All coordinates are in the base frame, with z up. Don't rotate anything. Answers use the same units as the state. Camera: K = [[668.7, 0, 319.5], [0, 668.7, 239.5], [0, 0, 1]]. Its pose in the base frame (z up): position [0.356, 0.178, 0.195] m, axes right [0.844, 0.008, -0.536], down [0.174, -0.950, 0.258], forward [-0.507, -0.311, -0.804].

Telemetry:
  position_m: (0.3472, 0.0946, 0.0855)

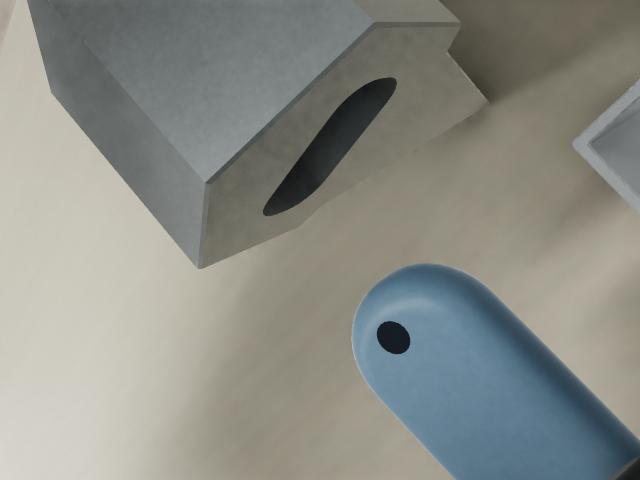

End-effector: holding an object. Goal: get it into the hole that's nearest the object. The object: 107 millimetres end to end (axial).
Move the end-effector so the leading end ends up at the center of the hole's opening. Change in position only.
(-0.0127, 0.0232, -0.0037)
